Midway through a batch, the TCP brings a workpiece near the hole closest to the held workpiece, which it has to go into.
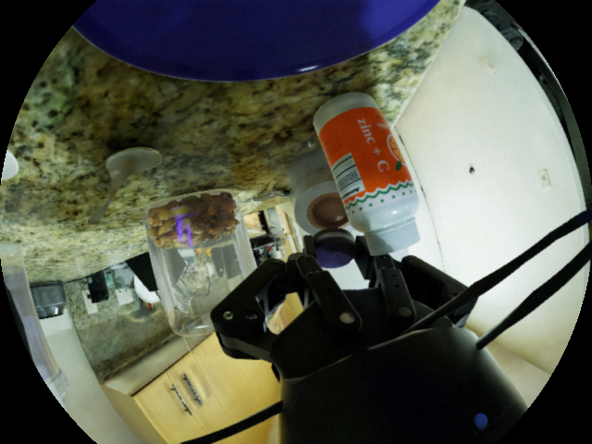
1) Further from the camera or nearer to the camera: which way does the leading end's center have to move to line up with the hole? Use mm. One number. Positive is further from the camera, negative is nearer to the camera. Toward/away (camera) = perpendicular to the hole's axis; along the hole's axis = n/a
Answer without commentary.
-5.9
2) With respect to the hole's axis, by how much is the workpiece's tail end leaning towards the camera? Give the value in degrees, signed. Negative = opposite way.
-1
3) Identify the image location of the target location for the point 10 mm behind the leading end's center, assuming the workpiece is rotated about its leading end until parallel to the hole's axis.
[333, 252]
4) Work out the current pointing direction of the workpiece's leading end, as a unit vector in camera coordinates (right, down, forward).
[0.02, -0.70, 0.71]
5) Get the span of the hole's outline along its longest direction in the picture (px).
42
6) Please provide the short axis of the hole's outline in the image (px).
31
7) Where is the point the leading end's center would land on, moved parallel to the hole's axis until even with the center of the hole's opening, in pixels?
[329, 218]
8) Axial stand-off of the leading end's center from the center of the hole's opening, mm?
31.7 mm
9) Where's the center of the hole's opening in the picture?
[332, 213]
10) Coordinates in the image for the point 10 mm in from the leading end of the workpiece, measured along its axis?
[333, 252]
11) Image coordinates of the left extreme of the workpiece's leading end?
[309, 245]
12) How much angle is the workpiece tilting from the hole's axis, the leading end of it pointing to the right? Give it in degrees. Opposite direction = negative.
-1
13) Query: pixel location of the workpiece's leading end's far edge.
[333, 256]
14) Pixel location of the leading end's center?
[332, 243]
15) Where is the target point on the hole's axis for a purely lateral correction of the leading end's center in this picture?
[335, 238]
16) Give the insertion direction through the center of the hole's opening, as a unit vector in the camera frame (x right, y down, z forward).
[0.03, -0.70, 0.72]
